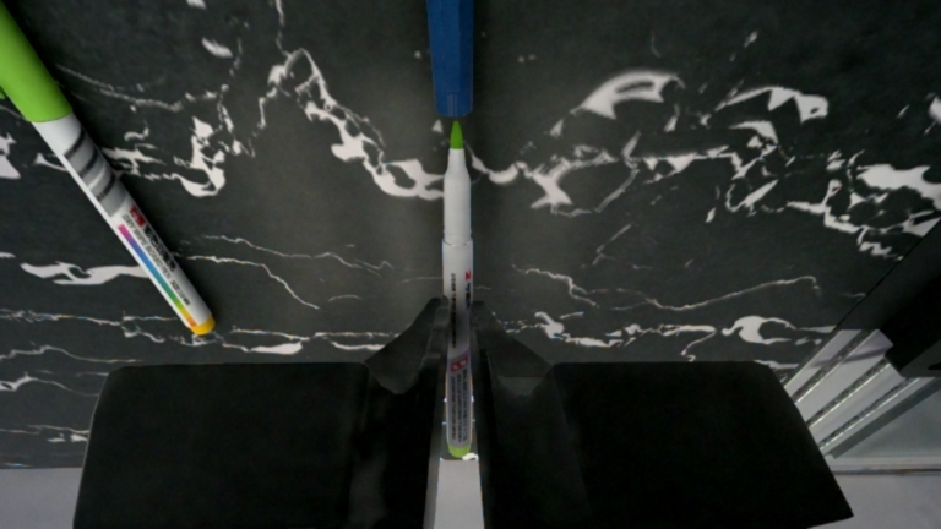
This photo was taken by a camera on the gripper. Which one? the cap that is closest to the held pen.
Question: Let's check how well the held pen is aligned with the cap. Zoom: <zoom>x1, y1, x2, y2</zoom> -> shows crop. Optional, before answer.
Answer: <zoom>380, 70, 510, 200</zoom>
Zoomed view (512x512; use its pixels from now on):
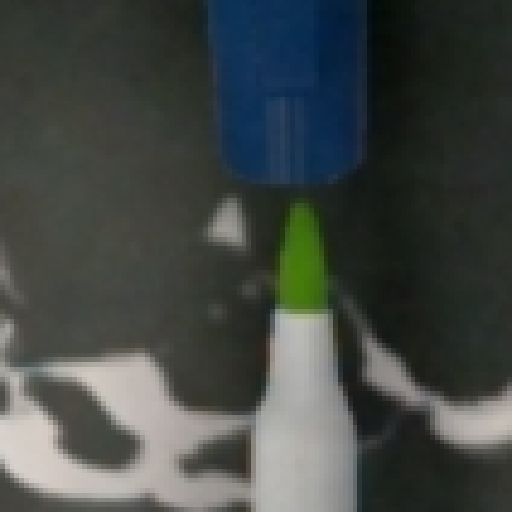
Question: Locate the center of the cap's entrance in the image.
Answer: x=291, y=156
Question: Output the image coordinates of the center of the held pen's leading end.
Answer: x=302, y=200
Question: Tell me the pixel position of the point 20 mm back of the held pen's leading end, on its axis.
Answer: x=304, y=470
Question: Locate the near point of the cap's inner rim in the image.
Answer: x=292, y=181
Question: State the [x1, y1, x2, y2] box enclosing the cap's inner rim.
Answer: [230, 132, 353, 181]
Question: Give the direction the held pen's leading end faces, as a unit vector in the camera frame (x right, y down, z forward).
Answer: [0.00, -0.89, -0.45]
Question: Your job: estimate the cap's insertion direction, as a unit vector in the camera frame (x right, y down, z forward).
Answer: [-0.01, -0.73, -0.68]
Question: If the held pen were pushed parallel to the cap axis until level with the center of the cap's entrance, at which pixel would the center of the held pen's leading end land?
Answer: x=301, y=190
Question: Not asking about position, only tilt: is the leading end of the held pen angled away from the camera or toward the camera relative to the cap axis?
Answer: Away
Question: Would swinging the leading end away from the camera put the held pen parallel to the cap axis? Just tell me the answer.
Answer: No
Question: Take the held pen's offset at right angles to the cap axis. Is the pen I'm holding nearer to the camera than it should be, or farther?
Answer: It's nearer than it should be.
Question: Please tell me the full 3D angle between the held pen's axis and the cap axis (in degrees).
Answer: 16 degrees
